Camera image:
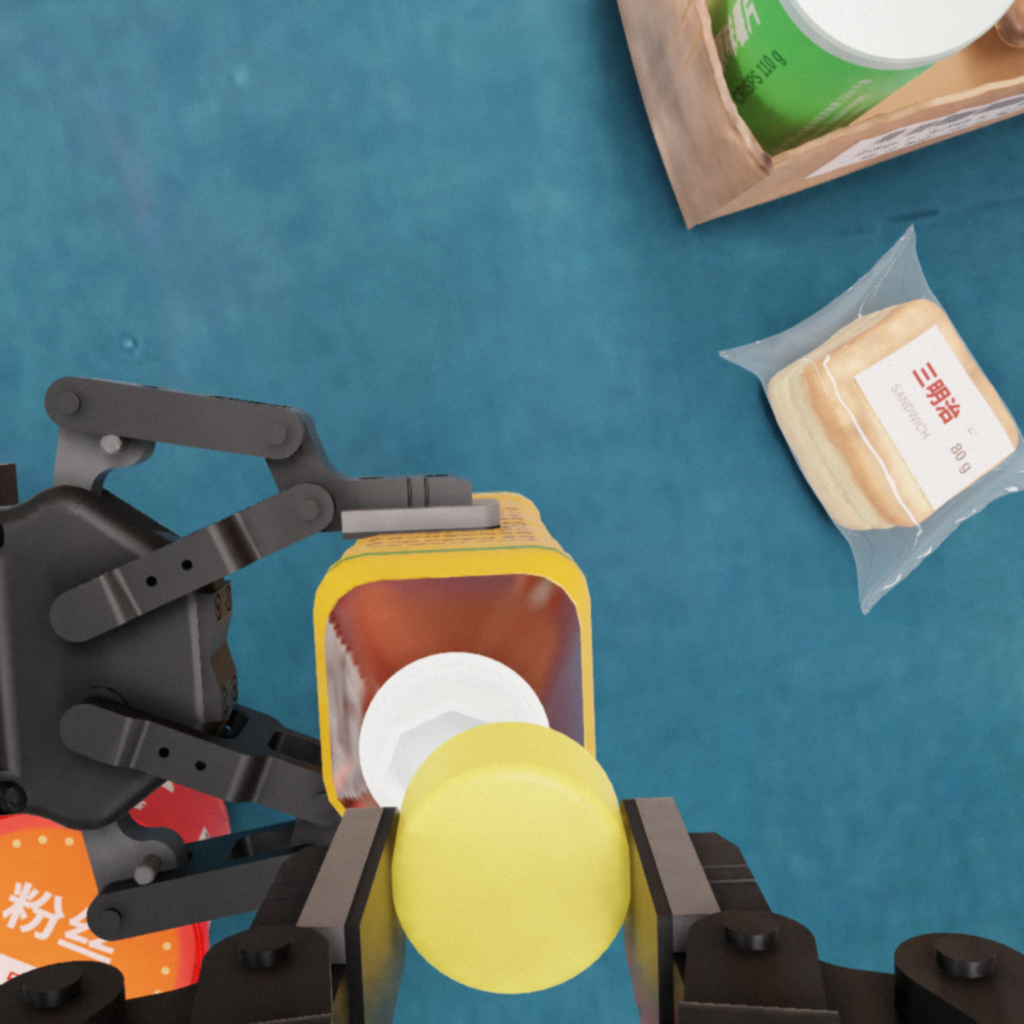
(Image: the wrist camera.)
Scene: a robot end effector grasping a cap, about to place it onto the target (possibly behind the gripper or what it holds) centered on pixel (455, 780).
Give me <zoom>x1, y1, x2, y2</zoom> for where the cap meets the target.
<zoom>320, 590, 710, 980</zoom>
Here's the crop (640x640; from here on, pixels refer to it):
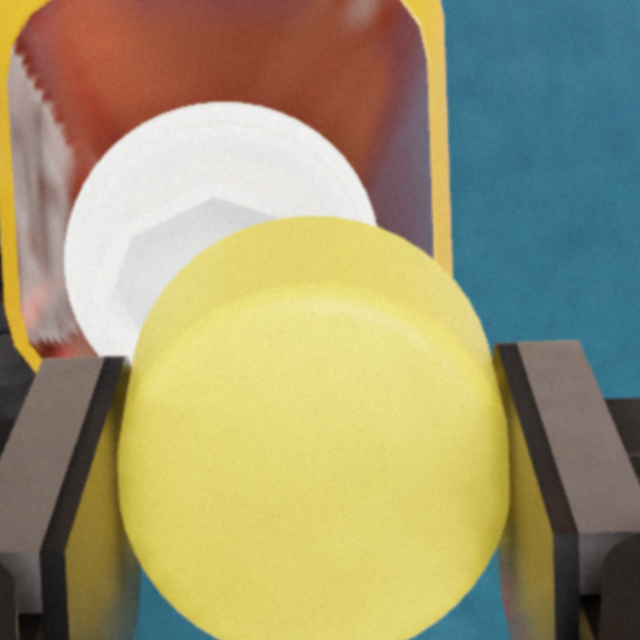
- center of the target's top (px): (222, 313)
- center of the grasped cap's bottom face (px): (311, 391)
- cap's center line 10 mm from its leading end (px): (313, 441)
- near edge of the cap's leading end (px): (305, 214)
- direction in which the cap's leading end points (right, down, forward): [-0.02, -0.13, 0.99]
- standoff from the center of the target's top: 19.3 mm
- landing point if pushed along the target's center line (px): (304, 315)

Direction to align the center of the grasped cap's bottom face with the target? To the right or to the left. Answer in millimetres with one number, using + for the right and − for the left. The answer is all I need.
-7.8

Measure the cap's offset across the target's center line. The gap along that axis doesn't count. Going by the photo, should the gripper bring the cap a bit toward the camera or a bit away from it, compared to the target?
A bit toward the camera, 0.6 mm.

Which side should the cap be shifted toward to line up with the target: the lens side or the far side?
the lens side

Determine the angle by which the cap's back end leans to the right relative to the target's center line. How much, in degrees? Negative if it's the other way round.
-1

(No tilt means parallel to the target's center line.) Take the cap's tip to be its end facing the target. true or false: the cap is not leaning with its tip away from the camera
true

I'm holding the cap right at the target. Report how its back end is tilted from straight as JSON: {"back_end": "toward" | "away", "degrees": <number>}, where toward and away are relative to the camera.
{"back_end": "away", "degrees": 2}
